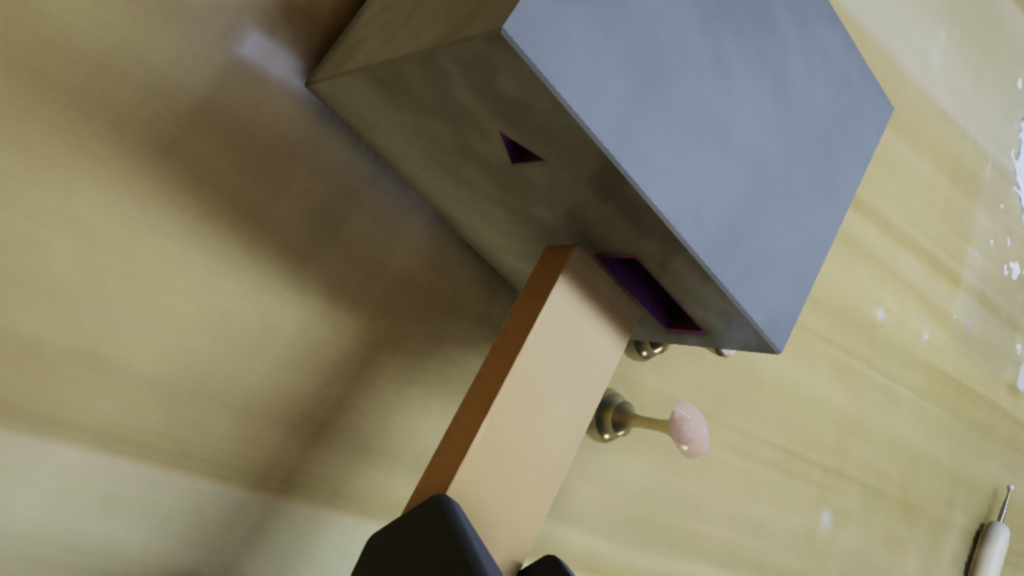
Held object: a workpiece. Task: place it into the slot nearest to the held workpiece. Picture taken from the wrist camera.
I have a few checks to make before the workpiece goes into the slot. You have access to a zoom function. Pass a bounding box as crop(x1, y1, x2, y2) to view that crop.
crop(350, 30, 840, 520)
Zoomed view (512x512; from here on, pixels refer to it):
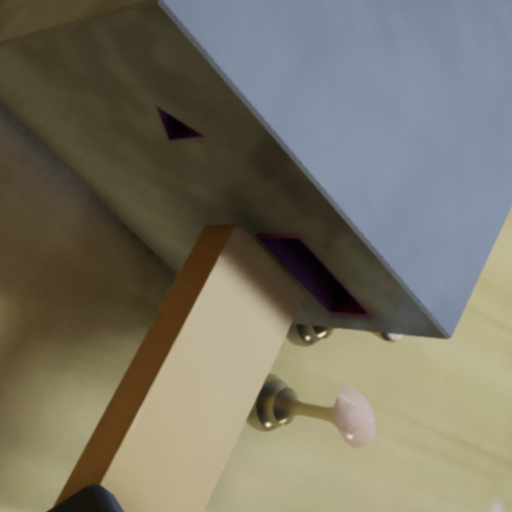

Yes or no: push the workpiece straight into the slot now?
No. Swing the workpiece's back end 2.3° left and 3.2° away from the camera, pivoting on its leading end. Shift the workpiece 9.6 mm right and 1.4 mm away from the camera. Then slide it straight in.

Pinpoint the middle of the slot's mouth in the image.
[315, 276]

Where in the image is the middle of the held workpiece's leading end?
[256, 258]

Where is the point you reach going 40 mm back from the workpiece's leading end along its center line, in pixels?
[145, 480]

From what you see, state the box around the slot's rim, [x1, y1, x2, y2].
[260, 238, 368, 314]

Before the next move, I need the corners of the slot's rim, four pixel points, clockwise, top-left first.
[260, 238], [298, 238], [368, 314], [329, 311]

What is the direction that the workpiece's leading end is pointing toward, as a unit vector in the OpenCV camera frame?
[0.44, -0.80, 0.40]

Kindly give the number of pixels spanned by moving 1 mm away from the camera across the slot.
2.5

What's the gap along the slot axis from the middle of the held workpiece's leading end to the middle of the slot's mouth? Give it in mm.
2.7 mm

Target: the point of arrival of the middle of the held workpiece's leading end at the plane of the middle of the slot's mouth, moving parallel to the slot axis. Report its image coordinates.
[264, 245]

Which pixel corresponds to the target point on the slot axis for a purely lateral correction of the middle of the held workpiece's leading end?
[307, 290]
